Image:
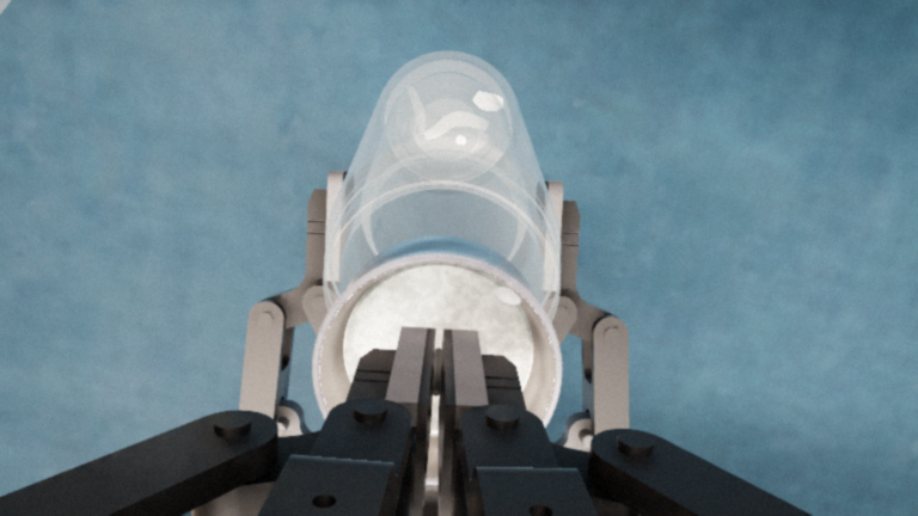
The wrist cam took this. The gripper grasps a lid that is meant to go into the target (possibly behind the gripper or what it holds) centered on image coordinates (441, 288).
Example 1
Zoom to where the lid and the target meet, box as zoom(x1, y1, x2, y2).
zoom(250, 80, 660, 490)
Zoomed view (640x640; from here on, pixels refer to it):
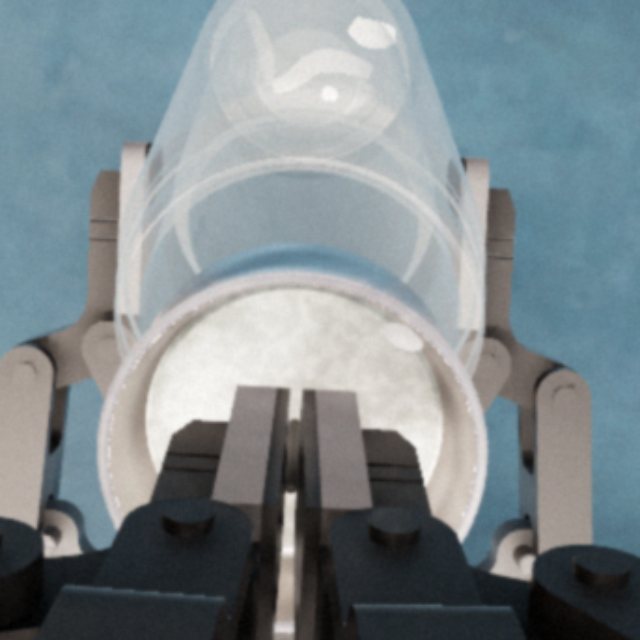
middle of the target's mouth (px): x=299, y=325
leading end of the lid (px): x=296, y=399
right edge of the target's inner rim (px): x=463, y=331
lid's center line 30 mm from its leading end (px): x=291, y=488
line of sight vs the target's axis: 26 deg
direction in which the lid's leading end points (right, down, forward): [0.00, -0.27, 0.96]
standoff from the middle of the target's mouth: 25.2 mm
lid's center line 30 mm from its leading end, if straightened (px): x=291, y=518
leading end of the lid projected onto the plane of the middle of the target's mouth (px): x=298, y=324
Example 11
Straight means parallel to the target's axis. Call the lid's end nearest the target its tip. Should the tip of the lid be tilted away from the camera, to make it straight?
No
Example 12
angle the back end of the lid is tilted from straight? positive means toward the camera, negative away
+8°
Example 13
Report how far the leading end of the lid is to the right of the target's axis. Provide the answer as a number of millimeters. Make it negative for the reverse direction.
-0.2
